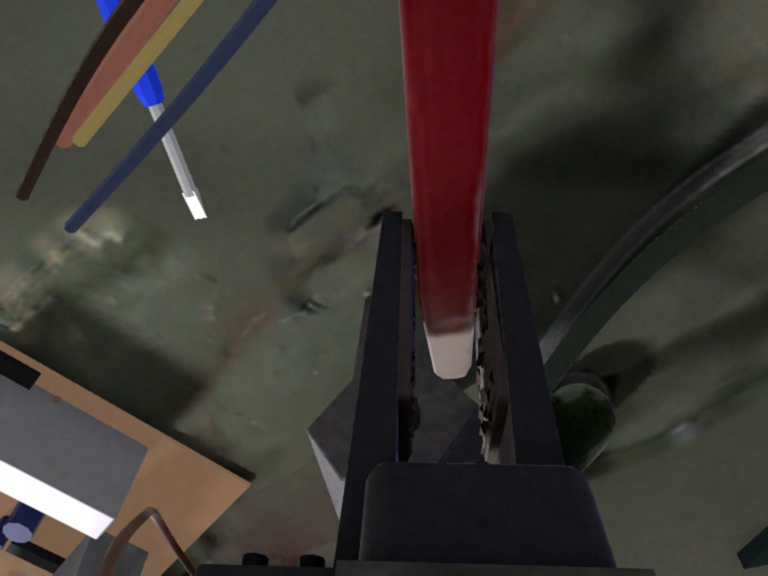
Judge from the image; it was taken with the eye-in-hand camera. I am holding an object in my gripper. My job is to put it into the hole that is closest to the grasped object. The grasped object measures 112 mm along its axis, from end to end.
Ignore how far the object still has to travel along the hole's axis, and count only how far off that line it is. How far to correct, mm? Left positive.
17.8 mm
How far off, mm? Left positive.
-17.8 mm
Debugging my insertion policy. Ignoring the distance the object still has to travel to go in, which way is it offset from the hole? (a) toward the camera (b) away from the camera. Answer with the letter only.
a
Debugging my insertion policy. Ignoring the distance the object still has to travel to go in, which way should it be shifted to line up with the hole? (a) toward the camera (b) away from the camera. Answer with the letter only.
b
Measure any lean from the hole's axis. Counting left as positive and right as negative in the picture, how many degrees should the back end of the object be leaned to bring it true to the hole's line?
8°
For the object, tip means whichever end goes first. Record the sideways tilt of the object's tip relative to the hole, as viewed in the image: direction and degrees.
Left, 8°
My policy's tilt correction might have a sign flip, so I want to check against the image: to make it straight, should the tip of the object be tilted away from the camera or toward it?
The tip should be tilted toward the camera.
